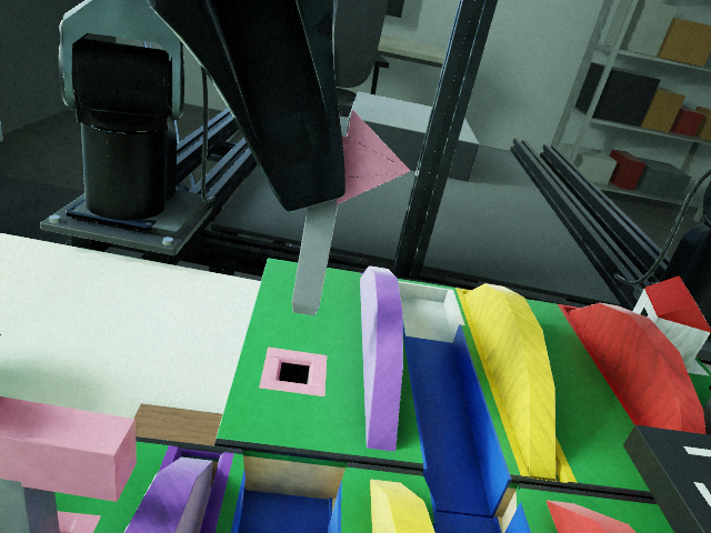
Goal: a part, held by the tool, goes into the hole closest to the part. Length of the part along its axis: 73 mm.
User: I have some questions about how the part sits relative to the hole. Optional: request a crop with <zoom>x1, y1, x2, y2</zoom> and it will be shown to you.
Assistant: <zoom>180, 220, 390, 430</zoom>
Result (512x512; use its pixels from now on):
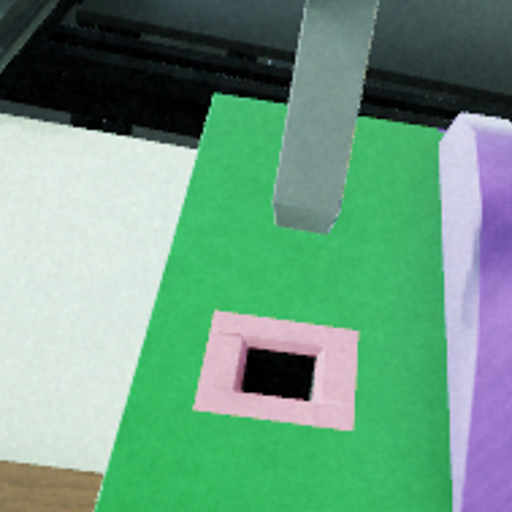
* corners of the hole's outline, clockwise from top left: [245, 337], [322, 348], [317, 400], [236, 389]
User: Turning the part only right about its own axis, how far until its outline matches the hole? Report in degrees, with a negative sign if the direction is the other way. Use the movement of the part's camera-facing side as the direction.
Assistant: +1
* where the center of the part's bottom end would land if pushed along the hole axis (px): [280, 355]
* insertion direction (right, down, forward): [-0.19, 0.86, 0.47]
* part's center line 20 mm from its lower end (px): [325, 95]
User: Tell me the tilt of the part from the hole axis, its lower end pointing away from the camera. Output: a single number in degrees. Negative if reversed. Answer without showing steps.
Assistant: -14
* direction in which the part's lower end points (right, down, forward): [-0.19, 0.95, 0.24]
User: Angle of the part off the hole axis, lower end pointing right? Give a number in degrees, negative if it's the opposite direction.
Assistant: 0
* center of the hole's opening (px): [280, 368]
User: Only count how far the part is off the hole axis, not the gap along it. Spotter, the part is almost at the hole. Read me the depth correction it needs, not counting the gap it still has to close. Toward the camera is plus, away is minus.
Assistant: +3.0 mm
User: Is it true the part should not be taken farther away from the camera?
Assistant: Yes
